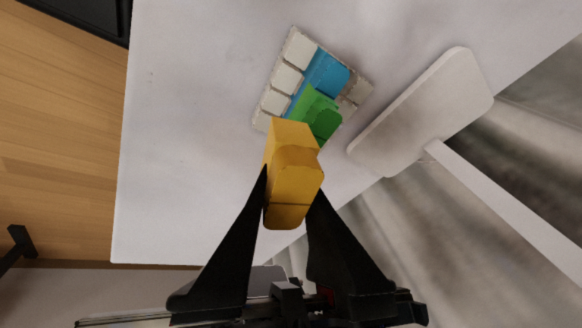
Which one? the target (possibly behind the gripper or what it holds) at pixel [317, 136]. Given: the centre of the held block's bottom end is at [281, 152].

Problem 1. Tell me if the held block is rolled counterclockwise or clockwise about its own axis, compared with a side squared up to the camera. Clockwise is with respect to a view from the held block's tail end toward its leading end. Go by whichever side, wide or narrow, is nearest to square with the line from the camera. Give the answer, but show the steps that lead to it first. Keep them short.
Across its leading end, its midline runs from [264, 149] to [296, 154]
Square to the camera, that would run from [264, 155] to [297, 149]
So it's rolled about 22° clockwise
Answer: Clockwise
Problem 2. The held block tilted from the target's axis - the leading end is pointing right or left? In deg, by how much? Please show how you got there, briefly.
Leading end at [281, 152]
50 mm back along its center line: [289, 194]
If it were straight, that would be at [289, 199]
The difference has a component of 1.4 px right
At about 1.49 px/mm, that's 1.4 / 1.49 = 0.9 mm
Its tail end leans asin(0.9 / 50) = 1° that way, so its leading end points left
Answer: Left, 1 deg
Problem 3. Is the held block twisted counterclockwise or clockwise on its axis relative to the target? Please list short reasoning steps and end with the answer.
Across its leading end, its midline runs from [264, 149] to [296, 154]
Matched to the target, that would run from [265, 146] to [295, 157]
So it's rolled about 14° counterclockwise
Answer: Counterclockwise
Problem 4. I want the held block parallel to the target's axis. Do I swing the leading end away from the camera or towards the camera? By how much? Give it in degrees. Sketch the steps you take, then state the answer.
If it were straight, the held block would be seen about 40° from end-on
It's seen about 35° from end-on
Its tail end leans 40 - 35 = 5° towards the camera, so its leading end points away from the camera
Answer: Towards, 5 deg
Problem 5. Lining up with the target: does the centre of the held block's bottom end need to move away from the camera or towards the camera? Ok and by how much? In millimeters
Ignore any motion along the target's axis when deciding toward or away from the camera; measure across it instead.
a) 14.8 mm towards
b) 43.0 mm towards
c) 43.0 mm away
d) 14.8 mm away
d
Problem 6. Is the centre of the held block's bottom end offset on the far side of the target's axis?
No
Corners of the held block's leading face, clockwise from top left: [271, 116], [307, 123], [288, 179], [259, 176]
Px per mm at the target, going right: 1.0
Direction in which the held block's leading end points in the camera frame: [-0.15, -0.62, 0.77]
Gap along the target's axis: 22.9 mm
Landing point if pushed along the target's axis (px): [278, 137]
